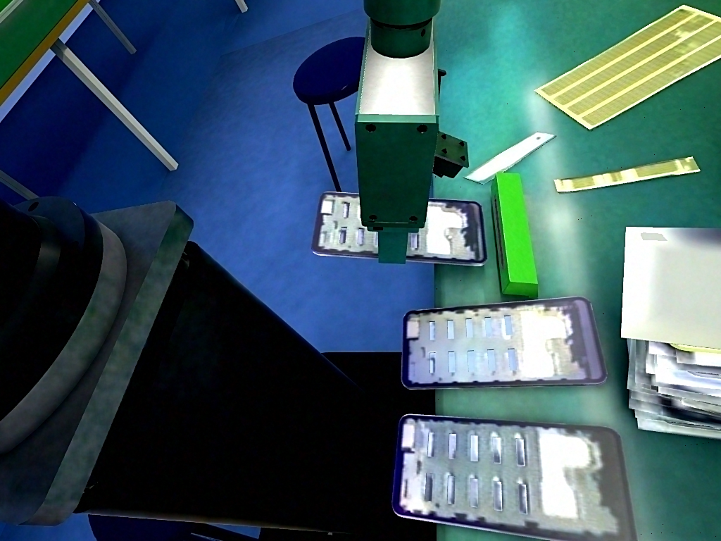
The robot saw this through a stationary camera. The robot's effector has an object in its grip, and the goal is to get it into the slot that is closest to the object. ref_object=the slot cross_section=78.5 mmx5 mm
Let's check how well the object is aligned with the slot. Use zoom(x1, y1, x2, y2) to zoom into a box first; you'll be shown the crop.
zoom(230, 50, 520, 340)
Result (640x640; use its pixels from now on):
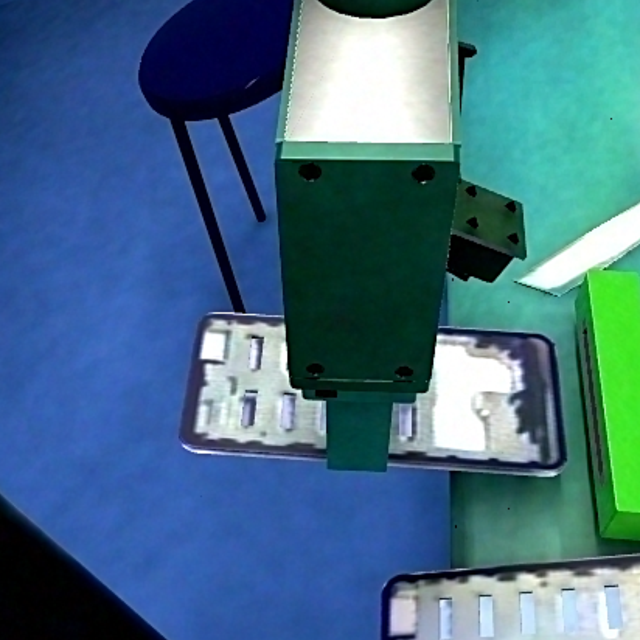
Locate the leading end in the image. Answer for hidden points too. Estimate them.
[561, 402]
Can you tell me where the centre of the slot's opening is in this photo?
[592, 398]
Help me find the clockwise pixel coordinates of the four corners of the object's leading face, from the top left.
[556, 341], [569, 463], [567, 468], [554, 346]
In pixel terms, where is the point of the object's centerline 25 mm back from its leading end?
[504, 398]
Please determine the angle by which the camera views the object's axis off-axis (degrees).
76
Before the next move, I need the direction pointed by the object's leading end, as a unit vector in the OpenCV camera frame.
[1.00, 0.07, -0.03]
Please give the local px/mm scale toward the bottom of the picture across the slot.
2.3
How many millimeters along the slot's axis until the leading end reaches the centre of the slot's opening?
12.9 mm
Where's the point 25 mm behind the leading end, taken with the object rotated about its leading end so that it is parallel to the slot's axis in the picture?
[504, 398]
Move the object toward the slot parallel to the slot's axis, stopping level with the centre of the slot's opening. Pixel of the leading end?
[591, 404]
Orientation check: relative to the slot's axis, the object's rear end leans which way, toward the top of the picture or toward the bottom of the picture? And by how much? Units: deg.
0 deg
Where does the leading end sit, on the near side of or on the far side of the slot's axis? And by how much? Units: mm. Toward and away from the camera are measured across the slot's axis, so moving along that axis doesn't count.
Hard to tell from this view: probably between 2.0 mm to the near side and 9.0 mm to the far side. A closer look or another angle would help.
